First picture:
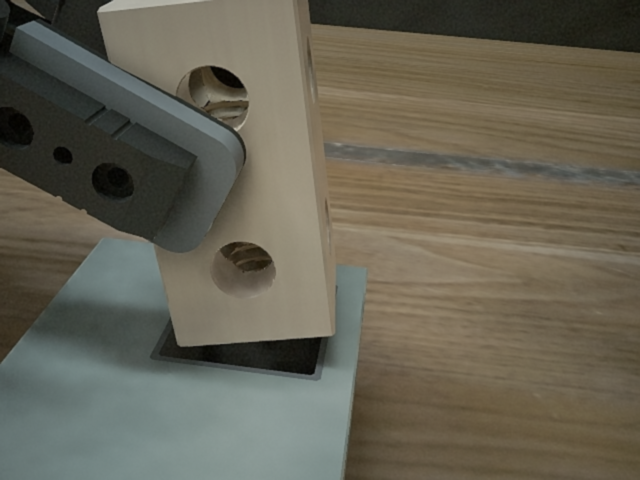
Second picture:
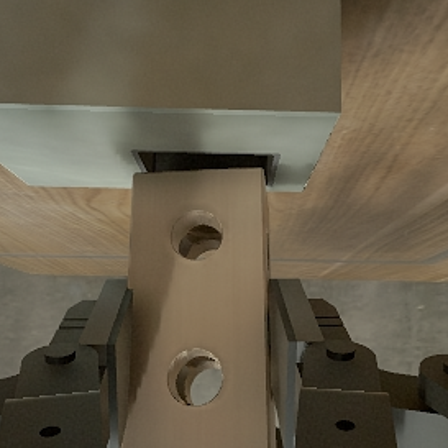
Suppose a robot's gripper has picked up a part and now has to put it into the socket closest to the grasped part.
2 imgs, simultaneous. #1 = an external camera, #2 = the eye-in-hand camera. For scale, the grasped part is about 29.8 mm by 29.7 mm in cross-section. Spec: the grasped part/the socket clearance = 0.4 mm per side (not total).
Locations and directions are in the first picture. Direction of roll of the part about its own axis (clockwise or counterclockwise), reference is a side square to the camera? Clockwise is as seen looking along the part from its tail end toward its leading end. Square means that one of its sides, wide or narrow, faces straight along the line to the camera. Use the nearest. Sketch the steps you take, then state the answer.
Across its leading end, its midline runs from [192, 305] to [335, 295]
Square to the camera, that would run from [191, 313] to [334, 288]
So it's rolled about 11° clockwise
Answer: clockwise
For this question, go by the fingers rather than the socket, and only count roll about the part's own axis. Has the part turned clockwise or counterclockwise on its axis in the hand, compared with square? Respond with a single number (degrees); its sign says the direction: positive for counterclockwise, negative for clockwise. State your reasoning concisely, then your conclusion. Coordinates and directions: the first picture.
Across its leading end, its midline runs from [192, 305] to [335, 295]
Square in the fingers, that would run from [194, 300] to [335, 300]
So it's rolled about 8° counterclockwise
Answer: 8
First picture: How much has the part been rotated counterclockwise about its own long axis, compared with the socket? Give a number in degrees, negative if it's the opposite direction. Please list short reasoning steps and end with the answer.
Across its leading end, its midline runs from [192, 305] to [335, 295]
Matched to the socket, that would run from [194, 302] to [335, 299]
So it's rolled about 6° counterclockwise
Answer: 6
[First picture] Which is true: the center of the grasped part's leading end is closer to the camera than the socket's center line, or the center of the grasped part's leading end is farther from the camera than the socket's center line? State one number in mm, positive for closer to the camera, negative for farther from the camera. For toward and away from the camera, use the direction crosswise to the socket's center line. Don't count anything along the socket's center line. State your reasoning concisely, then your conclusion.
The first picture: leading end at [263, 300], socket at [251, 318]
The second picture: leading end at [206, 193], socket at [208, 170]
Let g be the gap along the axis, d the offset away from the first picture's camera, and s the offset to the right in the first picture
s ≈ 2.4 mm
In the first picture it looks 3.7 mm out along the axis: 0.8 g + 0.6 d - 0.01 s = 3.7
In the second picture it looks -0.4 mm across the axis (right is positive): 0.97 d + 0.23 s = -0.4
Solving: g = 5.4 mm, d = -1.0 mm
Answer: 1.0
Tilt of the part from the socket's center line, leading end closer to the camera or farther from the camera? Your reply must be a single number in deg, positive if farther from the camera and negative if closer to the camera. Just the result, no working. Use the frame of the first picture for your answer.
-4
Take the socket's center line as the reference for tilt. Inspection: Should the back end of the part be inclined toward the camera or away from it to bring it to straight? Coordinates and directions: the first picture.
The back end should be inclined 4° toward the camera.
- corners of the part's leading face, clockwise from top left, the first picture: [204, 270], [336, 259], [335, 337], [177, 349]
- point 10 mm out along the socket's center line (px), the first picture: [252, 278]
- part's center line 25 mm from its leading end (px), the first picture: [244, 188]
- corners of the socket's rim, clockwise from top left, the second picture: [136, 151], [274, 154], [267, 185], [152, 182]
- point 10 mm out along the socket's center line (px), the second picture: [207, 210]
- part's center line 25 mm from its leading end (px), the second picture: [205, 293]
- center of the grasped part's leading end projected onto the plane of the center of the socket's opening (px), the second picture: [206, 172]
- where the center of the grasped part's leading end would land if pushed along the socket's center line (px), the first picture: [263, 321]
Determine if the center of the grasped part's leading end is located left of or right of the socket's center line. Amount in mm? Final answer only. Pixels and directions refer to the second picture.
0.4 mm left
